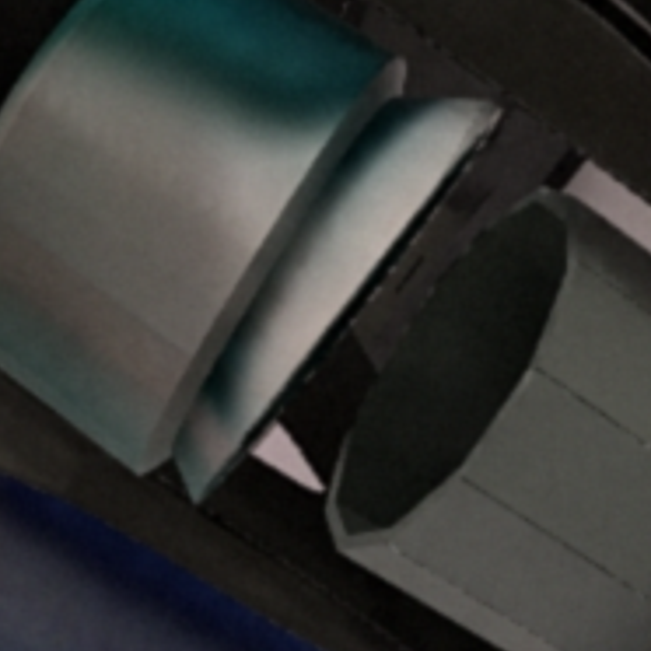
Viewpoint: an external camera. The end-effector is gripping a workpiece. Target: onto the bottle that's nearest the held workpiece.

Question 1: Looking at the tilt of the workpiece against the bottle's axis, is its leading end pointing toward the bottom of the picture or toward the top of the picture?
down

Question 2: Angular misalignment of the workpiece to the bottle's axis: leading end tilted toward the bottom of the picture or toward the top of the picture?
down

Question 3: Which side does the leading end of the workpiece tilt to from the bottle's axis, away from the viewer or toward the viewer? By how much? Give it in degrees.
toward, 15 degrees

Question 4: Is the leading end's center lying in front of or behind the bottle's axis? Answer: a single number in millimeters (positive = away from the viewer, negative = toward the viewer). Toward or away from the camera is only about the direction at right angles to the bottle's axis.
1
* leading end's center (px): (360, 301)
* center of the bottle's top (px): (446, 365)
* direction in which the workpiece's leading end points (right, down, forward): [0.75, 0.62, -0.25]
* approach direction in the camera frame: [0.85, 0.52, -0.01]
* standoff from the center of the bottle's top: 8 mm
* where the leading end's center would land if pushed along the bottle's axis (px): (447, 358)
